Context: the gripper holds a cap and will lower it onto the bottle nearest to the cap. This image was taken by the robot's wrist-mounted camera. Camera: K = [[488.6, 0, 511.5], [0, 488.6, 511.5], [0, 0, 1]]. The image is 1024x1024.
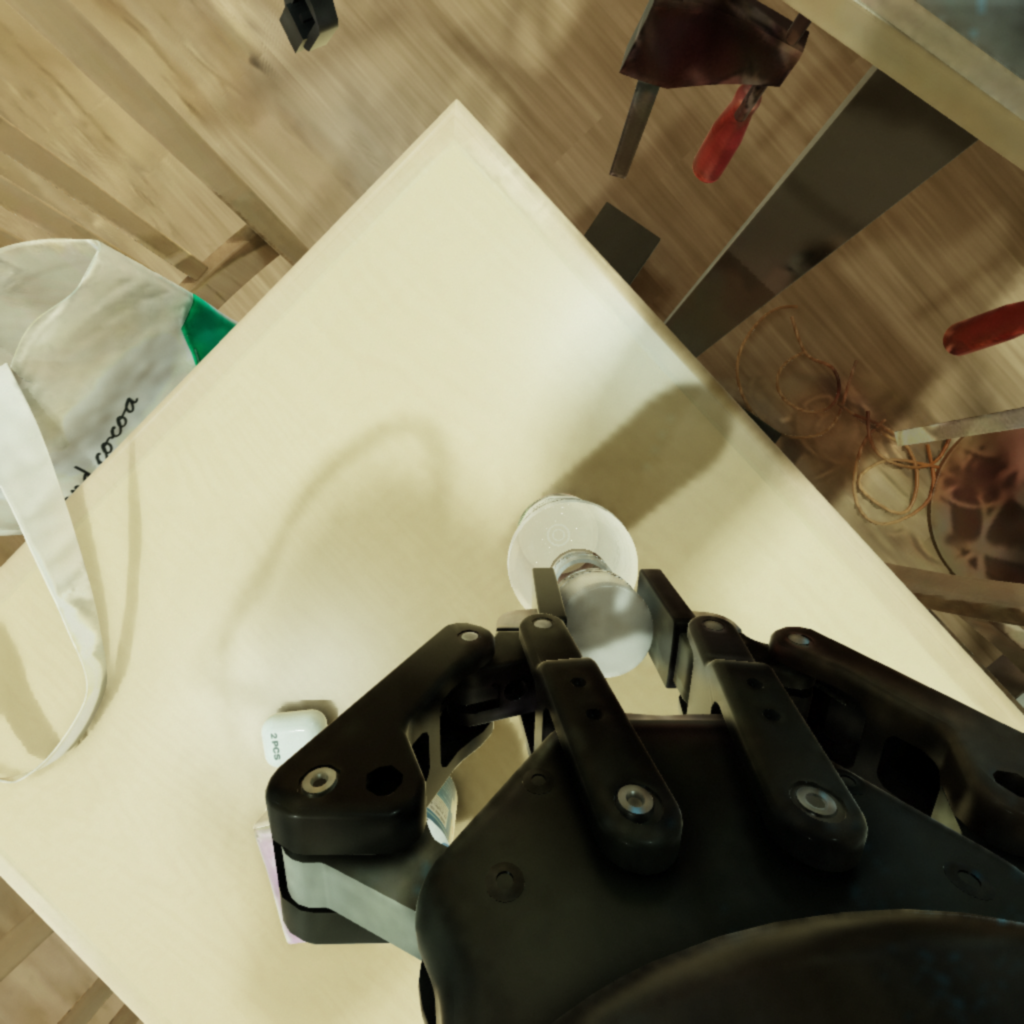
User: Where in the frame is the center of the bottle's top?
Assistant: [583, 589]
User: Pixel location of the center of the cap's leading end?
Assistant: [592, 614]
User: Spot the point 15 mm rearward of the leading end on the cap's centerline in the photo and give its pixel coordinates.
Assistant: [601, 624]
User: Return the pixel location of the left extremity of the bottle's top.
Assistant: [551, 589]
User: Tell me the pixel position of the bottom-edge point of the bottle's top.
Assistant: [583, 621]
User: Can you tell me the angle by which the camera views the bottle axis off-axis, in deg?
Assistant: 14
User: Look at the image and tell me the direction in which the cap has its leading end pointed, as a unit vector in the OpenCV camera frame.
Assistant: [-0.02, -0.01, 1.00]
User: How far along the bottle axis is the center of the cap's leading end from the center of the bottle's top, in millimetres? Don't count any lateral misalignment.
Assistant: Can't tell exactly when looking along the axis: about 8 to 28 mm. A side view would help.
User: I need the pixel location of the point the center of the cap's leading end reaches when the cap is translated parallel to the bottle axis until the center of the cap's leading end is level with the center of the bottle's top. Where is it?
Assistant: [586, 599]
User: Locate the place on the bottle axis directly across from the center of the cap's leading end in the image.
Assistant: [589, 603]
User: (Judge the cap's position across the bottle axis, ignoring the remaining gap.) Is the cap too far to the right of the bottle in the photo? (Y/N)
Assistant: Y
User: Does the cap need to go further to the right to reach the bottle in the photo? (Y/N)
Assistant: N
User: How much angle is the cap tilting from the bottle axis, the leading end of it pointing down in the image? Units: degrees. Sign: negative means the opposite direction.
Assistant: 3
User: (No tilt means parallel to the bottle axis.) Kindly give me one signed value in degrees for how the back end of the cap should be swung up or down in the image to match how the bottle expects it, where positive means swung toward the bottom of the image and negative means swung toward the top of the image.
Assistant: +3°
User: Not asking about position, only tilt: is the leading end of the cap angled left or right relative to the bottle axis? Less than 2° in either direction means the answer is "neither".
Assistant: left
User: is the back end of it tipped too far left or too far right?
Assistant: right
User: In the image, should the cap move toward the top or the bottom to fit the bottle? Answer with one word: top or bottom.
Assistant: top
